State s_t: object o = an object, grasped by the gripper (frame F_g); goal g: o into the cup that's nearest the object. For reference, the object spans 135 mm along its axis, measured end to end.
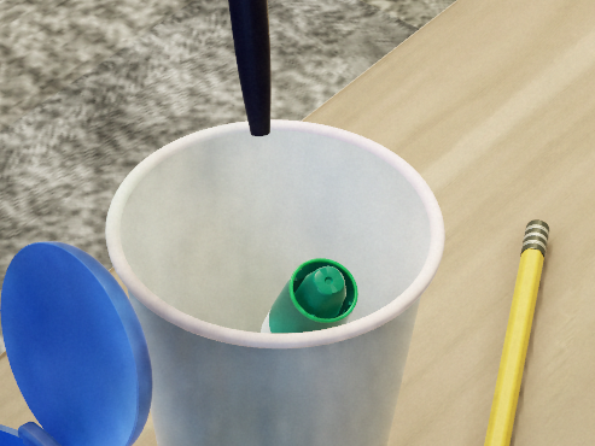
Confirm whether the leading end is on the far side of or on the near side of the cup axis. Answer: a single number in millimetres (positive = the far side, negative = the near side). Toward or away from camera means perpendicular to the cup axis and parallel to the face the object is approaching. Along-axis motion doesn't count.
3.8
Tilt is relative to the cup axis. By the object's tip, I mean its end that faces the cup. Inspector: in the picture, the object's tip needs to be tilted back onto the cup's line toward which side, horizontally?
Left
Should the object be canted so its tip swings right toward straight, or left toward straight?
Left
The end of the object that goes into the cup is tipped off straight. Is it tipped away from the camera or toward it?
toward
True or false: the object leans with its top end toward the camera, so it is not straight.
False
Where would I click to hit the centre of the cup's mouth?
[276, 224]
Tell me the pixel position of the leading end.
[260, 132]
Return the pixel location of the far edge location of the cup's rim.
[278, 126]
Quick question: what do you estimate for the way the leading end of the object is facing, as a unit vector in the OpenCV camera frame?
[0.07, 0.90, 0.43]
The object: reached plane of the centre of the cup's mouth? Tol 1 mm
No
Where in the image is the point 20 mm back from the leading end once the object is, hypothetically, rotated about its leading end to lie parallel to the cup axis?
[261, 70]
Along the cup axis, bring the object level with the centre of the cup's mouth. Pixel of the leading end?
[258, 214]
